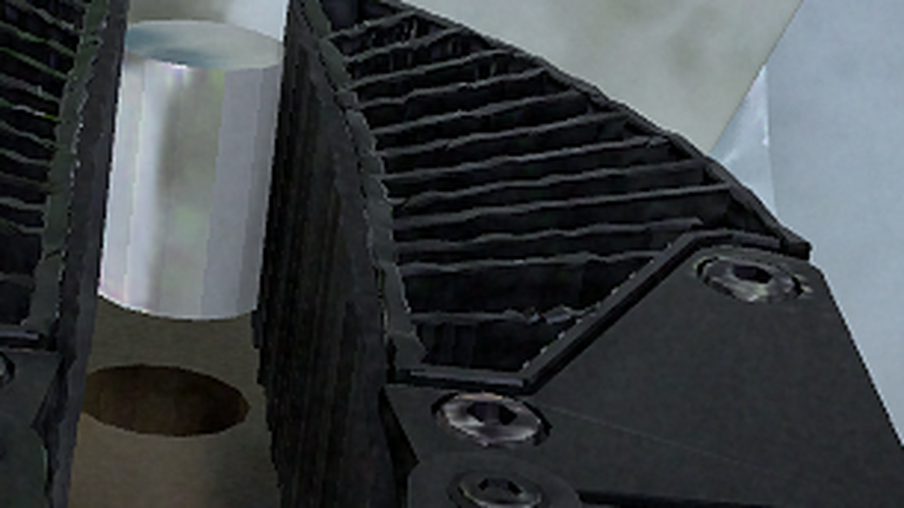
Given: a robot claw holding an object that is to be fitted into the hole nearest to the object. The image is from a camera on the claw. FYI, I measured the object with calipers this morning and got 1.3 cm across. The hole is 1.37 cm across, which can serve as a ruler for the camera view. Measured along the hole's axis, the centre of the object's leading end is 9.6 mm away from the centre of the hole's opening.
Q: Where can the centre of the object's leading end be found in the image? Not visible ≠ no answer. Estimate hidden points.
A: (177, 291)

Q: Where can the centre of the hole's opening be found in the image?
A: (159, 399)

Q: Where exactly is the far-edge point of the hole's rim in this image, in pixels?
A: (163, 365)

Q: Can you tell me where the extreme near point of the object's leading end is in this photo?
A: (174, 323)

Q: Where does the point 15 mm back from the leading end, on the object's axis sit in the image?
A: (197, 96)

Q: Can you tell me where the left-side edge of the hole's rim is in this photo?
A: (69, 390)

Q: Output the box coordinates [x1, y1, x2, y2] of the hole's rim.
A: [70, 364, 250, 437]

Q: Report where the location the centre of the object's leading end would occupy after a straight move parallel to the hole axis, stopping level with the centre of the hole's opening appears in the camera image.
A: (166, 412)

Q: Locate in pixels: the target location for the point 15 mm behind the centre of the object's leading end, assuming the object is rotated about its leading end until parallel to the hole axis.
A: (195, 96)

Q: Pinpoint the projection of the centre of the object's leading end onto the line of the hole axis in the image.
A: (170, 280)

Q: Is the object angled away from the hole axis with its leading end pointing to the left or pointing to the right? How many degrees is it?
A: Left, 1 degree

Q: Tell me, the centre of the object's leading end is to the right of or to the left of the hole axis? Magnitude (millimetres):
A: Right, 0.6 mm

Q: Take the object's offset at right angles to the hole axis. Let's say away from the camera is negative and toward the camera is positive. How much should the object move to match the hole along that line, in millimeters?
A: -2.3 mm
